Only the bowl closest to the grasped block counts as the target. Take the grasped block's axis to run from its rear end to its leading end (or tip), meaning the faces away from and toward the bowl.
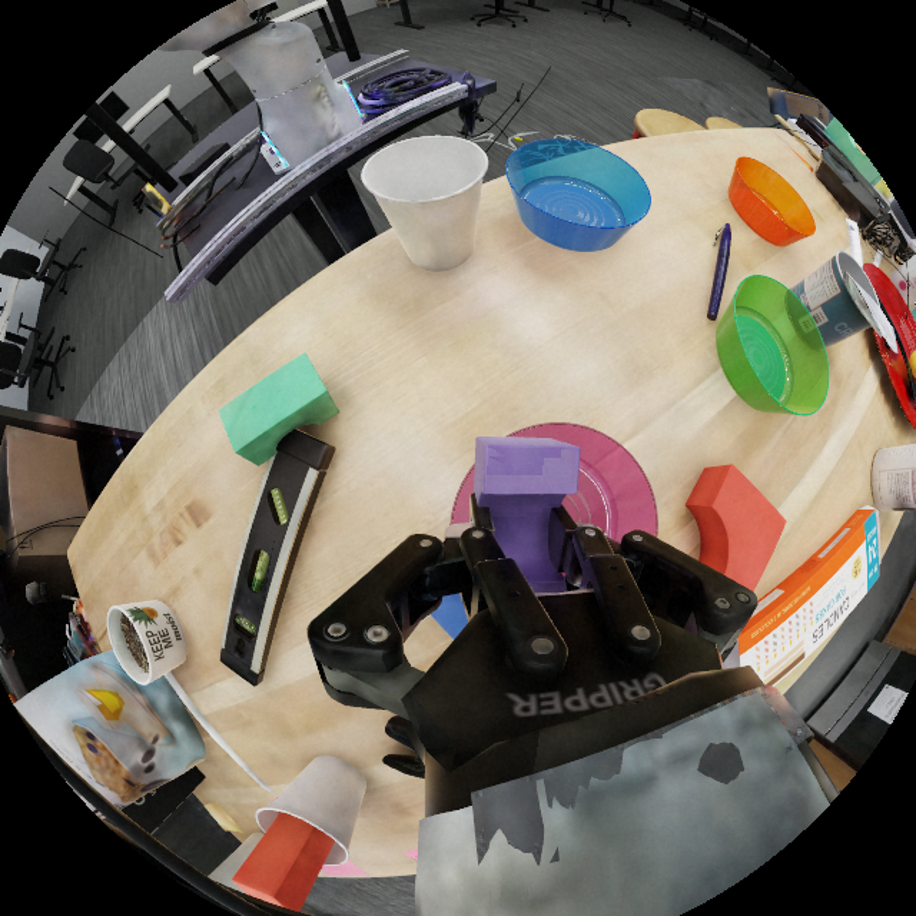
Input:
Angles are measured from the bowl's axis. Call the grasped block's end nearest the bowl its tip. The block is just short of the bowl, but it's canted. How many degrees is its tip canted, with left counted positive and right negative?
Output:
+8°

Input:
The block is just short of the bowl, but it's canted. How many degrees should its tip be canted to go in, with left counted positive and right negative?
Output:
-8°

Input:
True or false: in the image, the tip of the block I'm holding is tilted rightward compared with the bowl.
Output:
False

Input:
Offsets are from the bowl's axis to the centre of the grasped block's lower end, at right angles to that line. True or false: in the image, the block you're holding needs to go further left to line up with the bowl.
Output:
False

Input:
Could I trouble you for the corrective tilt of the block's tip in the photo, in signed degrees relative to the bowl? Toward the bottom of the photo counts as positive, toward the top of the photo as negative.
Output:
+13°

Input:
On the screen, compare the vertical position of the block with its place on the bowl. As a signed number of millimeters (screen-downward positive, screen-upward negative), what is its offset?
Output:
-11.6 mm

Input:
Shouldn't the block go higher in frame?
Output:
No

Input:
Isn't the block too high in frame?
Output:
Yes
